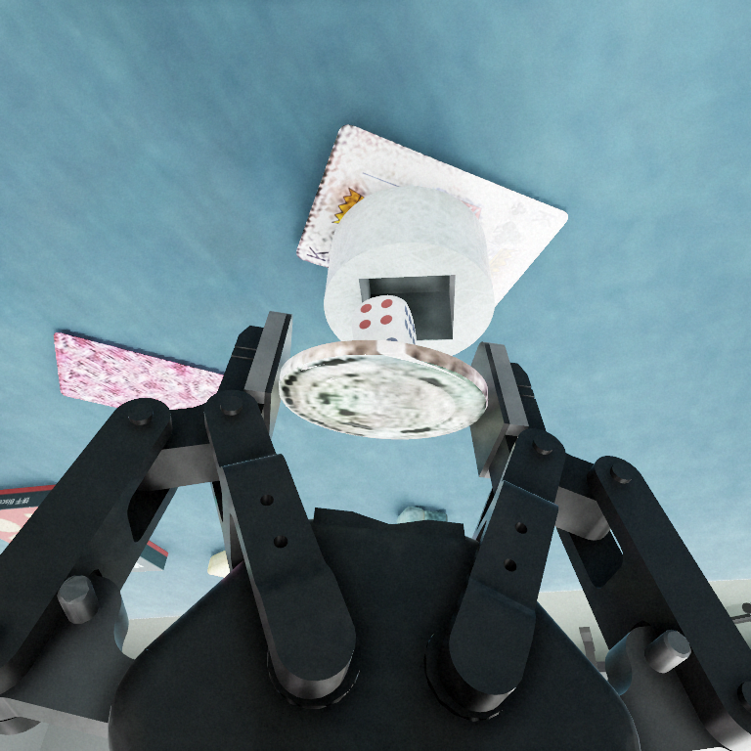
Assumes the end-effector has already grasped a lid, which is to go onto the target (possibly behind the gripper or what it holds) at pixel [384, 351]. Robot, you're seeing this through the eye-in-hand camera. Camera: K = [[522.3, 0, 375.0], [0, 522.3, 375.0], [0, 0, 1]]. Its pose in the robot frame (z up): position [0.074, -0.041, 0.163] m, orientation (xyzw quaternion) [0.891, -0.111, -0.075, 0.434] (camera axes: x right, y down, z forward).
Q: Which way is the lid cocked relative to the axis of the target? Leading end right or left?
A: Right
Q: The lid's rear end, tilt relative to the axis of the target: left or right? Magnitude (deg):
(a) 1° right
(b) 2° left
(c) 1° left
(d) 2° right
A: b
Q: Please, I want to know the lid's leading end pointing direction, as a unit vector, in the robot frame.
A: [0.09, 0.18, -0.98]
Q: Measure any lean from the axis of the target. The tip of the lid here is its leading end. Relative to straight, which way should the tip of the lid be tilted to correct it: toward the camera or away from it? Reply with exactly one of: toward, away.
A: away
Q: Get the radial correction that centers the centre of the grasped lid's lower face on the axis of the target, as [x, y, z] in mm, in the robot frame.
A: [-1.3, -4.7, 0.0]
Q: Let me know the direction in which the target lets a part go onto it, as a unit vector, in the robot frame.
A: [0.00, 0.00, -1.00]
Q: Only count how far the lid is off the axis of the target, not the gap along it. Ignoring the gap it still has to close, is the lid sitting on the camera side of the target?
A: Yes
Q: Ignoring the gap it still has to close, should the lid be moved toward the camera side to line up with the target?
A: No
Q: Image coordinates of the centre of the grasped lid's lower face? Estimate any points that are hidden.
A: x=382, y=392
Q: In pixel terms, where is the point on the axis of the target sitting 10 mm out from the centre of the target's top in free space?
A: x=383, y=376
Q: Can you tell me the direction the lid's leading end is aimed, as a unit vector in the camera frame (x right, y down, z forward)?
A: [0.08, -0.89, 0.44]
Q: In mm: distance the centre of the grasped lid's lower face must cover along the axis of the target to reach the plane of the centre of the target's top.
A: 20 mm
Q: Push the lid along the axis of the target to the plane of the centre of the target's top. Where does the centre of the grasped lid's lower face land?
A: x=384, y=341
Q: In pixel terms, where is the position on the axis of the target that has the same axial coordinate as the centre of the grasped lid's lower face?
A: x=382, y=402
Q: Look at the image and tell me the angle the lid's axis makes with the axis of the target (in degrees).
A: 12
